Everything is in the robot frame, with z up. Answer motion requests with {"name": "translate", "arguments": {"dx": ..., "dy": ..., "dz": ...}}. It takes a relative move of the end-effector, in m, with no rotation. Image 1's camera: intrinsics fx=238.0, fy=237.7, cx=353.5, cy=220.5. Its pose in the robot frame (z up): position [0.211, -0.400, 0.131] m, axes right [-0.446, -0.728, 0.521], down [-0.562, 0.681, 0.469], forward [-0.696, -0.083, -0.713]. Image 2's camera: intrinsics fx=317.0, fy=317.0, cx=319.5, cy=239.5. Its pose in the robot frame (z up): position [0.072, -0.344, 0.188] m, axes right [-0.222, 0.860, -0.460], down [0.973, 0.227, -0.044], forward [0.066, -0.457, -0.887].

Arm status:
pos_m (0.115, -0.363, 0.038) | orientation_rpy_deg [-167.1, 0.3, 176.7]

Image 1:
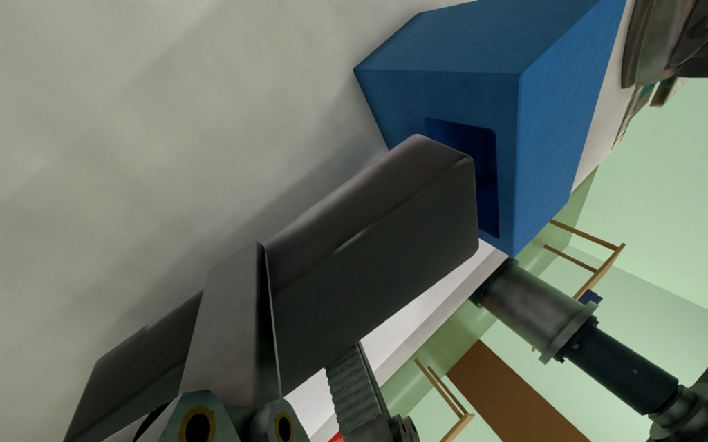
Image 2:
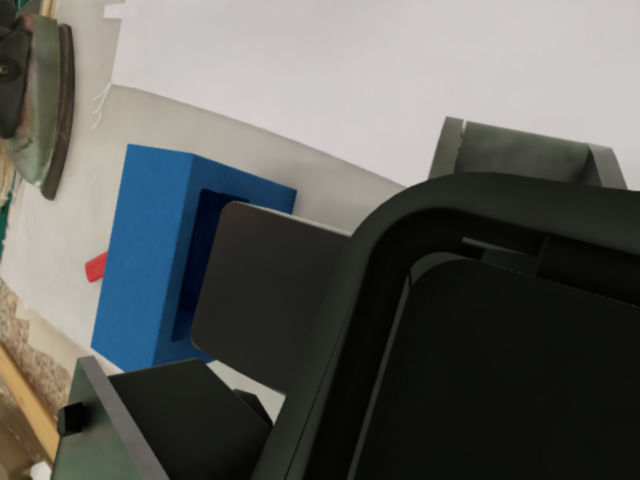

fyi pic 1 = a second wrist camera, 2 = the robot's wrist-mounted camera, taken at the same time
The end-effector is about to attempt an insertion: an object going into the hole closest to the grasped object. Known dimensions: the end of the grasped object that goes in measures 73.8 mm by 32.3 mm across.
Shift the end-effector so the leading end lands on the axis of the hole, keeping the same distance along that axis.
{"name": "translate", "arguments": {"dx": 0.000, "dy": 0.000, "dz": 0.000}}
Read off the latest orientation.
[-167.1, 0.3, 176.7]
